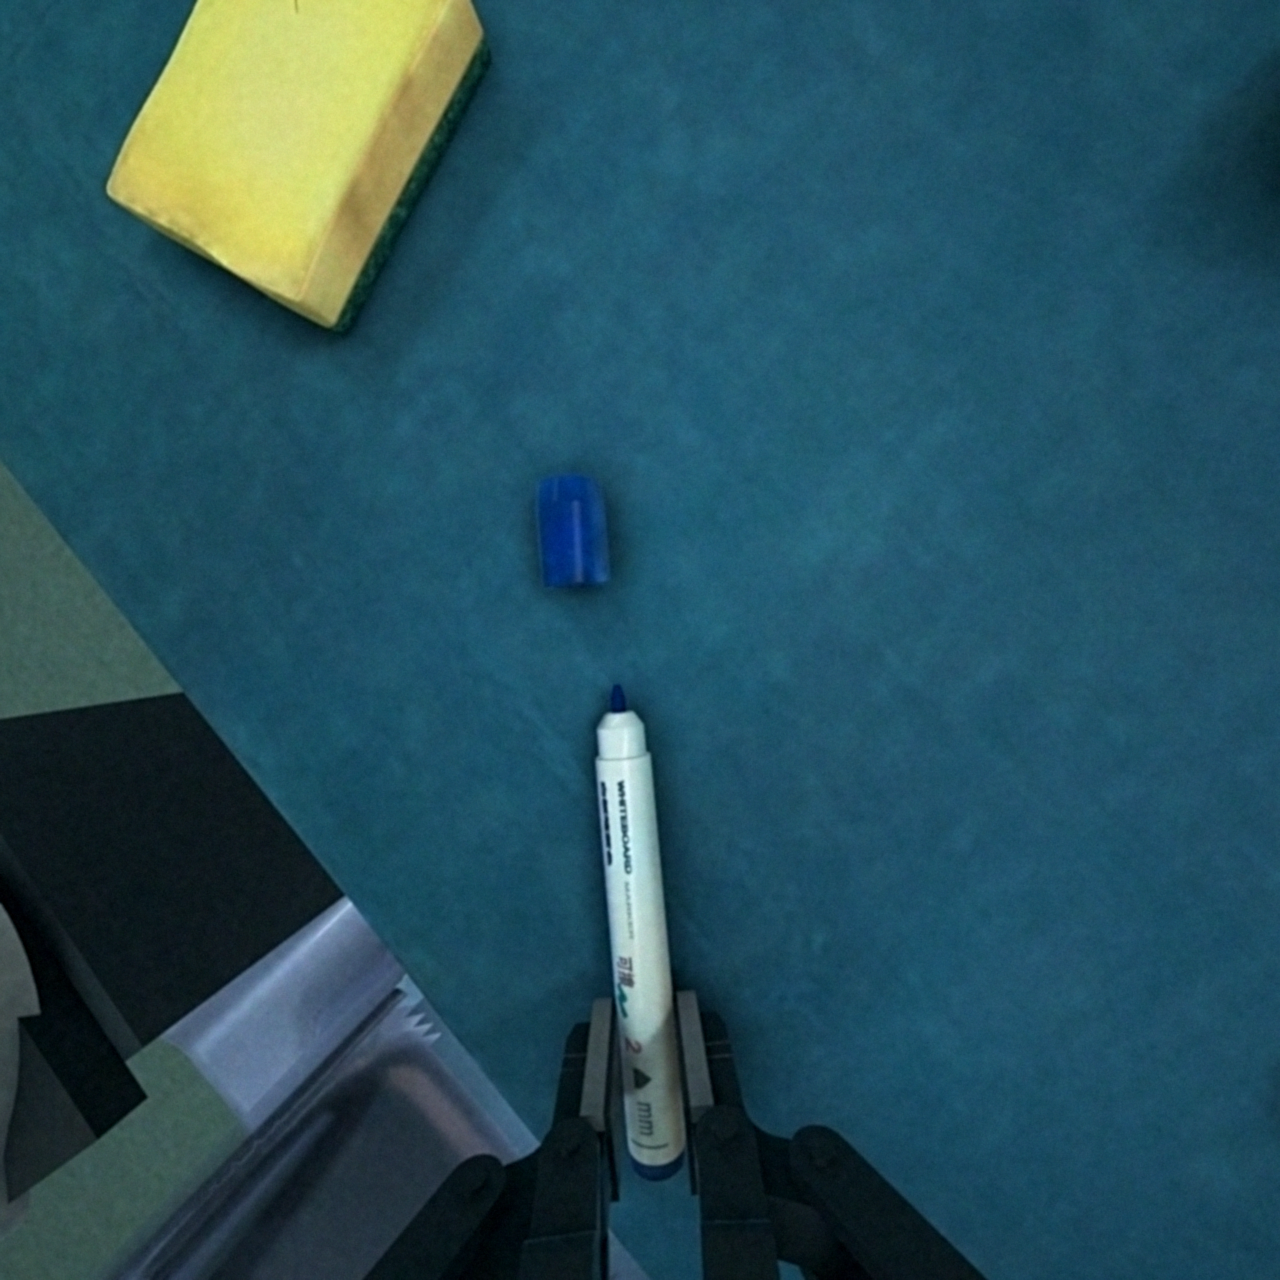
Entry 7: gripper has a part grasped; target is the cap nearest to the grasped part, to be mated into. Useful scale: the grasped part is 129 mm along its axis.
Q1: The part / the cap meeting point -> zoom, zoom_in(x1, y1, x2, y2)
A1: zoom_in(480, 550, 770, 840)
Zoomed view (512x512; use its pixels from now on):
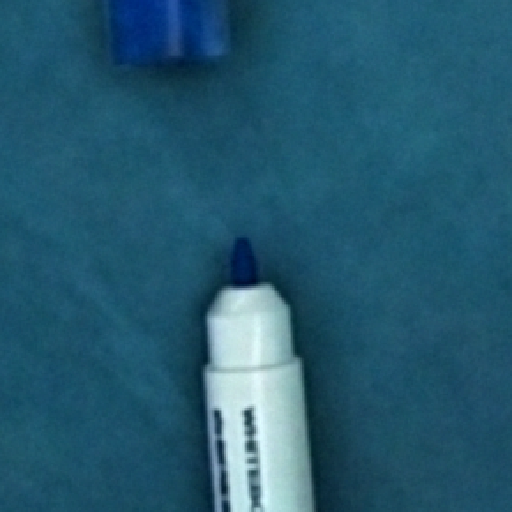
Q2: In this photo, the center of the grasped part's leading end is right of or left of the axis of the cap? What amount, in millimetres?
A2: right, 9.0 mm
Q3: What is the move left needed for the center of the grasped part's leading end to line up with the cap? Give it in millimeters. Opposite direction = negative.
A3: 9.0
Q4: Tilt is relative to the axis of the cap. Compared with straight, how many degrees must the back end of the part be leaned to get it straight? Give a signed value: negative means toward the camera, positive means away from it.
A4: +6°
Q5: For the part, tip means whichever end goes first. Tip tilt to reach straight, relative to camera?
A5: 6° toward the camera.
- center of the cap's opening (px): (170, 63)
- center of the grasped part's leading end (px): (241, 237)
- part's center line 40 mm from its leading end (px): (263, 488)
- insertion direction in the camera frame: [-0.08, -1.00, -0.05]
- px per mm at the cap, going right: 6.3
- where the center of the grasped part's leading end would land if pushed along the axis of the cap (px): (227, 59)
